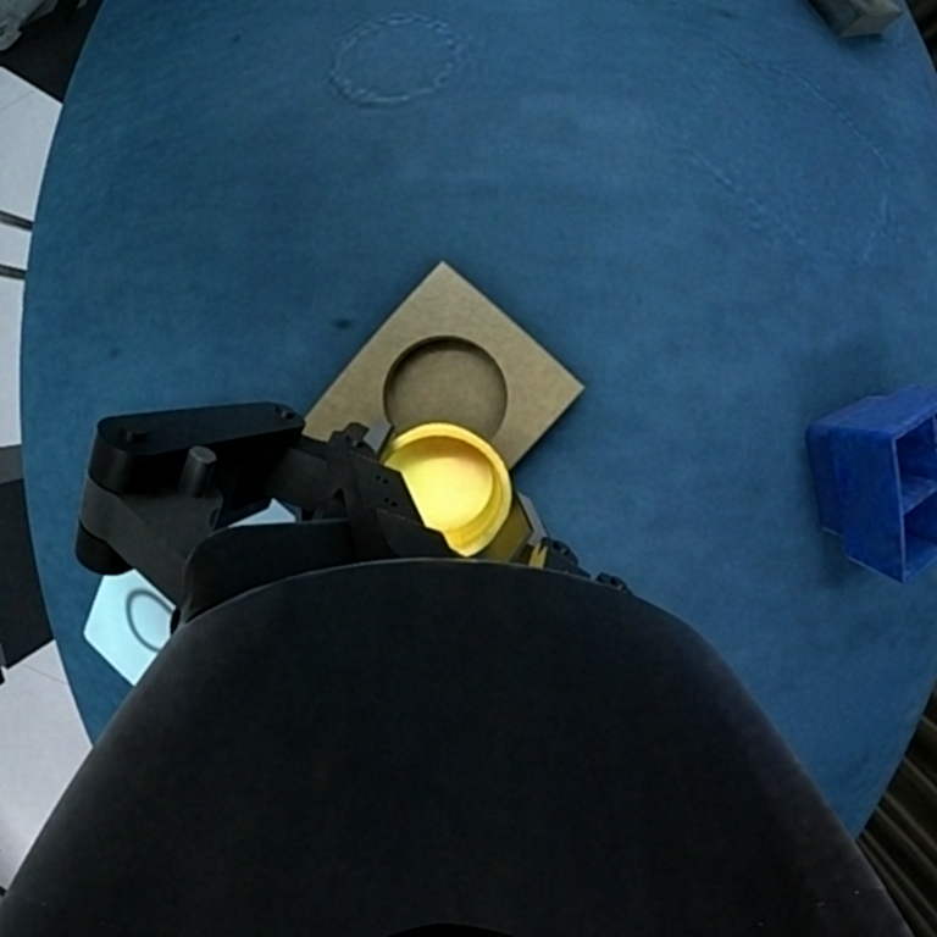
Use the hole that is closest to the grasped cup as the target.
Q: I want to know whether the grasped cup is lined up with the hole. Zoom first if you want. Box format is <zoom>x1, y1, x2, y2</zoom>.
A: <zoom>220, 270, 650, 700</zoom>
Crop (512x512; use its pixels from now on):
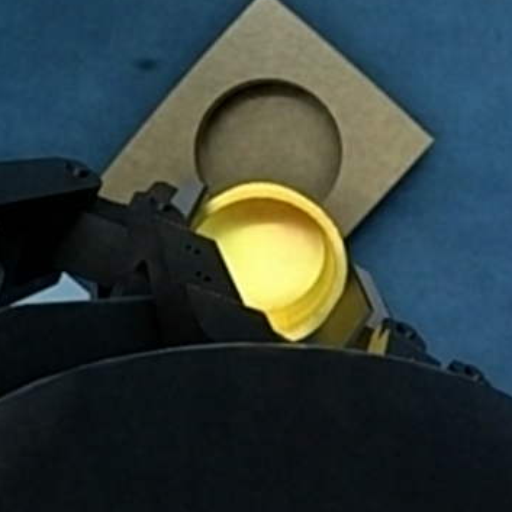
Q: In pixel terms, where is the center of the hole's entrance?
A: [267, 152]
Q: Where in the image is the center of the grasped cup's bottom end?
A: [261, 249]
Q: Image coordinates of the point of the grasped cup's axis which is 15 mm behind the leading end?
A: [260, 267]
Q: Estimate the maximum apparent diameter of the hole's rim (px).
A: 149 px
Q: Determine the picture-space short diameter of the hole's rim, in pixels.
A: 148 px
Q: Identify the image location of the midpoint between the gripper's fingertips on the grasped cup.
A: [261, 258]
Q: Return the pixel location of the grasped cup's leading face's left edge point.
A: [192, 250]
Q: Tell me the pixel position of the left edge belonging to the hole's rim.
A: [193, 152]
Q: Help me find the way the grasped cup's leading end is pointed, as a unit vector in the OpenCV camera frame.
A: [-0.04, -0.30, 0.95]
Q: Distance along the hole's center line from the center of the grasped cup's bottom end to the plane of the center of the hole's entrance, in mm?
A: Hard to tell from nearly end-on: about 0 to 11 mm. A look from the side would settle it.
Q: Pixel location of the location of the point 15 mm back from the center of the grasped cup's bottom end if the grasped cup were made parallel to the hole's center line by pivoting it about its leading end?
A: [257, 258]
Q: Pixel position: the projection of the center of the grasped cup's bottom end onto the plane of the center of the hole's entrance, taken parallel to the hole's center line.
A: [263, 245]
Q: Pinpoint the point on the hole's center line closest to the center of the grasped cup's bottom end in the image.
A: [265, 152]
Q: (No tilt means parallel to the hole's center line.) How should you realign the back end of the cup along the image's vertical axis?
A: Tilt it up
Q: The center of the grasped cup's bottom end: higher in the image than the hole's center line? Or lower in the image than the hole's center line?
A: Lower
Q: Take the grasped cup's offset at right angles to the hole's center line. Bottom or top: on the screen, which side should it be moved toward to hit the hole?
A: top
